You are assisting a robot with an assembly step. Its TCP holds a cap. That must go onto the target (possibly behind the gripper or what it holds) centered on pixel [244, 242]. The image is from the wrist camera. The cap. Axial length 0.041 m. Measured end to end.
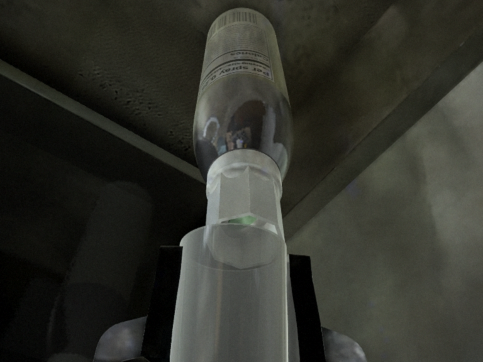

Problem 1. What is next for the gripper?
Swing the cap's rear end 17° to the near side, pivoting on its leading end. Shift the cap 4.1 mm right and 9.5 mm to the far side. Then slide it straight on.

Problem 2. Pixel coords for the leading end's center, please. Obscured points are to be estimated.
(233, 249)

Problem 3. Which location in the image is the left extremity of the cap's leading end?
(180, 248)

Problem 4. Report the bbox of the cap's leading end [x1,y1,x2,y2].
[179, 223, 286, 271]

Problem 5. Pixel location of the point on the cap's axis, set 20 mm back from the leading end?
(231, 308)

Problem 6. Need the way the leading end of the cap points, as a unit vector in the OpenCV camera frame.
[0.02, -0.81, 0.58]

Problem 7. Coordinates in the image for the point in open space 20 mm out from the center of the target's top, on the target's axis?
(245, 285)

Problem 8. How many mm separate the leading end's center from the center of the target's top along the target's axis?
12.7 mm

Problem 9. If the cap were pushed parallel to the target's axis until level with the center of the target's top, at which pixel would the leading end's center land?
(233, 223)

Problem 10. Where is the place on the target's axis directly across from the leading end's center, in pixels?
(245, 268)

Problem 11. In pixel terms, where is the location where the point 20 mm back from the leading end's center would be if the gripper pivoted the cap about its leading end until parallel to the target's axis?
(232, 299)
